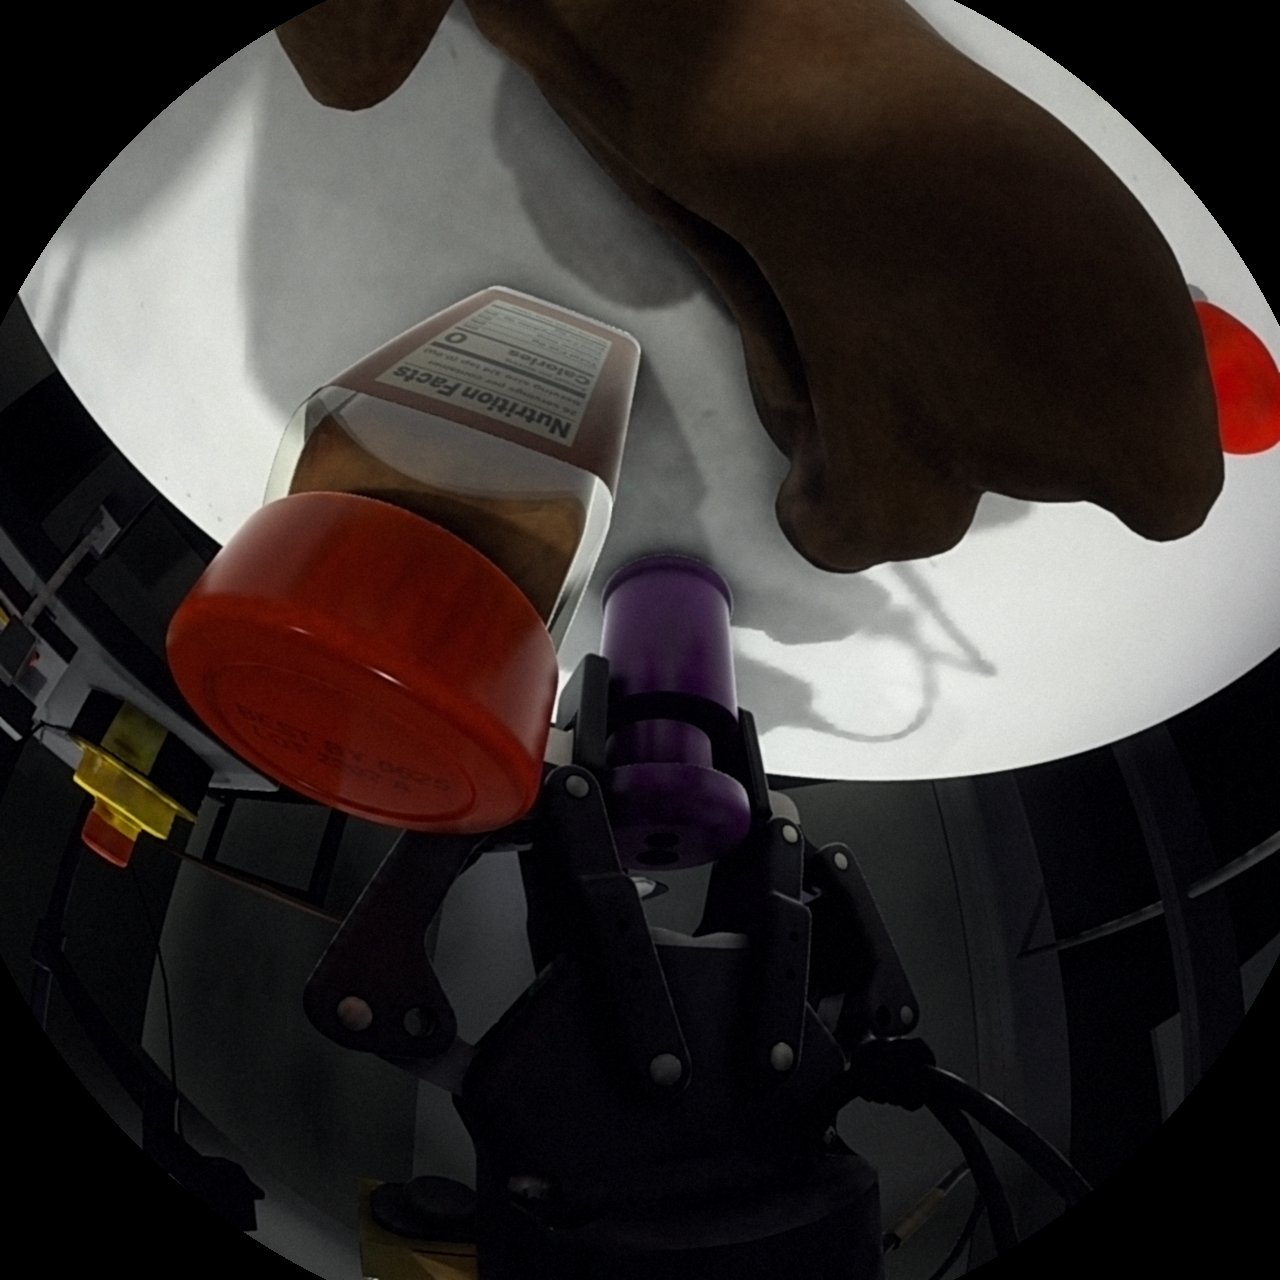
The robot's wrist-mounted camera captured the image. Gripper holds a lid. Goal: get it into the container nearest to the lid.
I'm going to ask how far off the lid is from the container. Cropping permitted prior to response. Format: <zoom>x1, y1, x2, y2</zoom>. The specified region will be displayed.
<zoom>500, 640, 810, 950</zoom>
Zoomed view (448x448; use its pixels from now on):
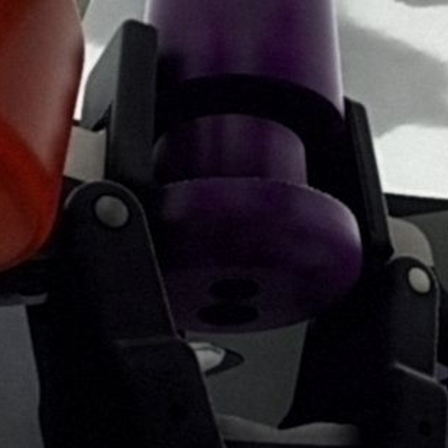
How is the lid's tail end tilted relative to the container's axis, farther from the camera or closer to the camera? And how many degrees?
3 degrees closer
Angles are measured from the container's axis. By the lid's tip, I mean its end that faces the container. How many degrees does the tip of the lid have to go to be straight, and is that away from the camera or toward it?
3°, toward the camera
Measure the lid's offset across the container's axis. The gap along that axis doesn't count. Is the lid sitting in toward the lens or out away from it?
in
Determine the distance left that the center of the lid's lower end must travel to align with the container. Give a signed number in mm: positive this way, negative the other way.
-2
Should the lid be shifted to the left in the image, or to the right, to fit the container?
It should be shifted to the right.
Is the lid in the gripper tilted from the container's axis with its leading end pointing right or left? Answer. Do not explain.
left
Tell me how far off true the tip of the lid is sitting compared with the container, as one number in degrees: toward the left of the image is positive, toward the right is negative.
2°
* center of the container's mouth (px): (238, 135)
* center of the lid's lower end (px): (228, 157)
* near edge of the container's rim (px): (240, 78)
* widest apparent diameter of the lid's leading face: 151 px
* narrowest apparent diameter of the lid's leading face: 80 px
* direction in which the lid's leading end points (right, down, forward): [0.01, -0.71, 0.70]
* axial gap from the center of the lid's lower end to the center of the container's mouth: 6 mm
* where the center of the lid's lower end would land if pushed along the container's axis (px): (229, 129)
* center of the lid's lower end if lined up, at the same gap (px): (237, 163)
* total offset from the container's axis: 3 mm
